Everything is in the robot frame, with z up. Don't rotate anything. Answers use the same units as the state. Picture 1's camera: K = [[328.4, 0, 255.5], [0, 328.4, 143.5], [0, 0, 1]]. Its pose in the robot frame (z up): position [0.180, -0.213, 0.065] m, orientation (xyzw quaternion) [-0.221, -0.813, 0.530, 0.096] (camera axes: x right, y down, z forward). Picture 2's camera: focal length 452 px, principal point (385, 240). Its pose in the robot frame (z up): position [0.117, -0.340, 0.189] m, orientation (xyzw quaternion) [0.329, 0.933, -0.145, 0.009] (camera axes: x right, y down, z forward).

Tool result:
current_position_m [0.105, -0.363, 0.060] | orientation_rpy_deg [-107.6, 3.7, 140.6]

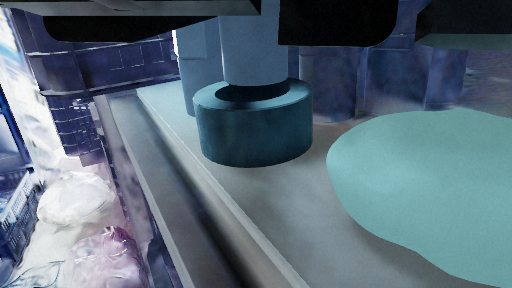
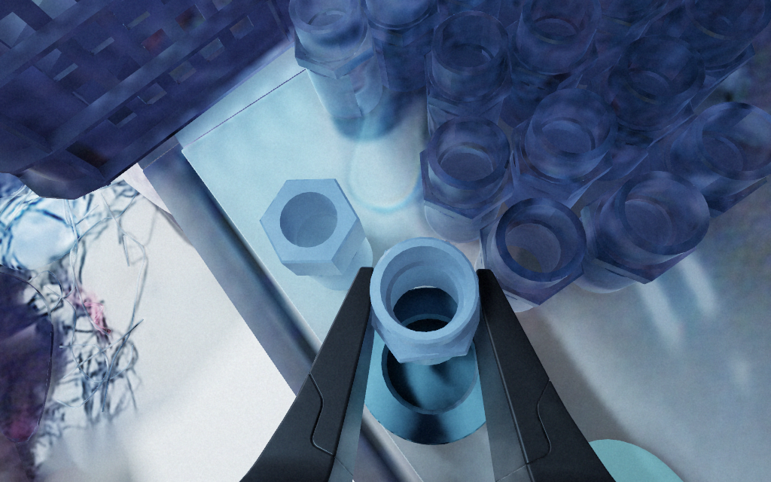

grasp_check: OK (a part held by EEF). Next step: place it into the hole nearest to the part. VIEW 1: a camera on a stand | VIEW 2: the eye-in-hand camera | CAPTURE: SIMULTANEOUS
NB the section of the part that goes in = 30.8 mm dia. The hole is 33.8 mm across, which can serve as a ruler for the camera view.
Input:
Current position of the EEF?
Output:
[0.105, -0.363, 0.060]
